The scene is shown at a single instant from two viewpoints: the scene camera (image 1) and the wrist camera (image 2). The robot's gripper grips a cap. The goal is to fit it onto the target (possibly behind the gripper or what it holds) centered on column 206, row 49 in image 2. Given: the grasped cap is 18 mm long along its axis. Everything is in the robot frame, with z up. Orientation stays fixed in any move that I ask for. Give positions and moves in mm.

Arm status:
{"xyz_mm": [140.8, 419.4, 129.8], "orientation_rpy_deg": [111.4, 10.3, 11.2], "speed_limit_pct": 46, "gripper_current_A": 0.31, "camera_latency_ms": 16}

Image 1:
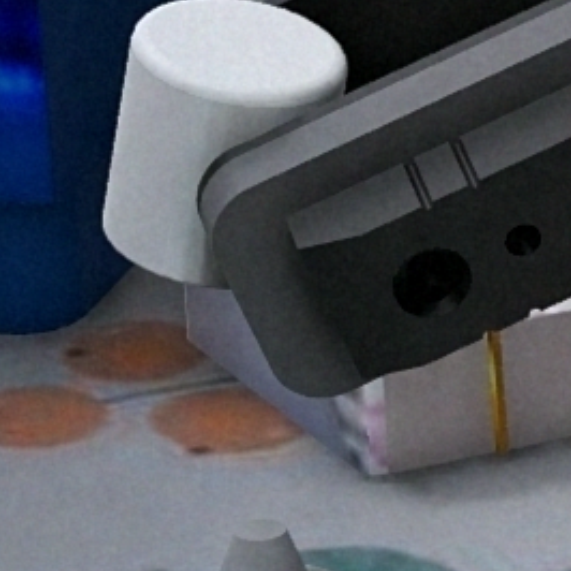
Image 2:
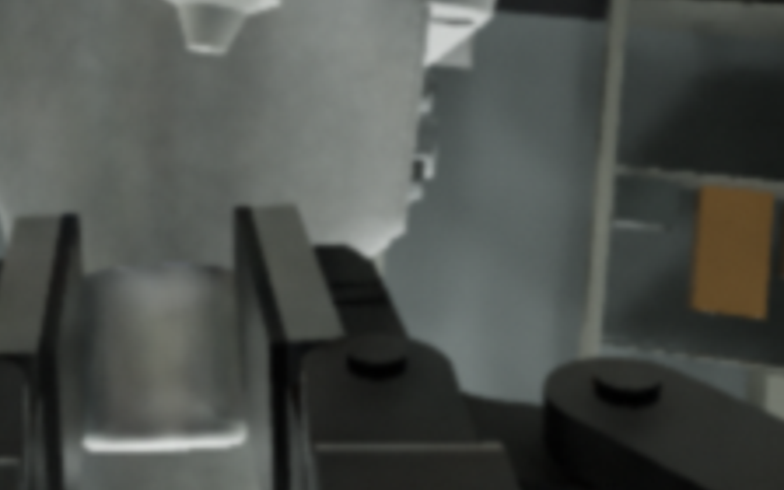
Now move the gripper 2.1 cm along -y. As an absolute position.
[140.8, 398.4, 129.8]
